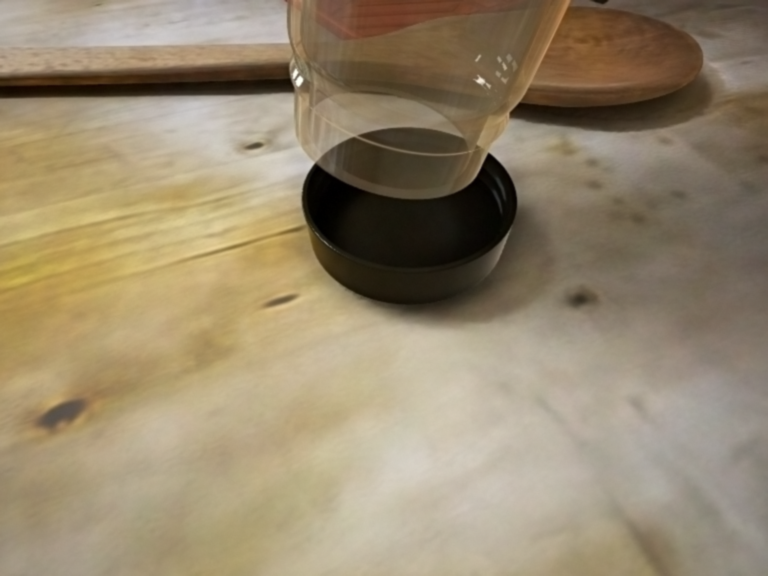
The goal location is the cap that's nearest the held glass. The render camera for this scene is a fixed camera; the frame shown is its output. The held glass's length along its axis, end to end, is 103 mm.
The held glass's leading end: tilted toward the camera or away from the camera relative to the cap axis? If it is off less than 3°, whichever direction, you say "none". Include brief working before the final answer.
If it were straight, the held glass would be seen about 57° from end-on
It's seen about 59° from end-on
Its top leans 59 - 57 = 2° away from the camera, so its leading end points toward the camera
Final answer: none
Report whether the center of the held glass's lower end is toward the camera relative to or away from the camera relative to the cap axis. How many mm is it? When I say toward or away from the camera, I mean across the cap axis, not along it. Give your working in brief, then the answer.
Leading end at x=390, y=135, cap at x=408, y=188
Gap along the axis ≈ 6.1 mm
Pushed straight in, it lands at x=390, y=157
Its miss has a component of 30.4 px away from the camera
Scale that way ≈ 2.69 px/mm
Offset = 30.4 / 2.69 = 11.3 mm
Final answer: away, 11.3 mm
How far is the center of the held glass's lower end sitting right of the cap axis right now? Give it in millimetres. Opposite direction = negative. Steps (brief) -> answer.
Leading end at x=390, y=135, cap at x=408, y=188
Gap along the axis ≈ 6.1 mm
Pushed straight in, it lands at x=390, y=157
Its miss has a component of 18.8 px left
Scale that way ≈ 4.18 px/mm
Offset = 18.8 / 4.18 = 4.5 mm
Final answer: -4.5
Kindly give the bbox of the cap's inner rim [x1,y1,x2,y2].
[307, 129, 511, 268]
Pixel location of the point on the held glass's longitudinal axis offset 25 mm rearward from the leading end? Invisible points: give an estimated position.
x=419, y=14
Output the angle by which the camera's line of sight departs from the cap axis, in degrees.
50°
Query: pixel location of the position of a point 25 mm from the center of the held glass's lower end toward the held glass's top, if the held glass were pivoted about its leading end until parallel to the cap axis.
x=392, y=13
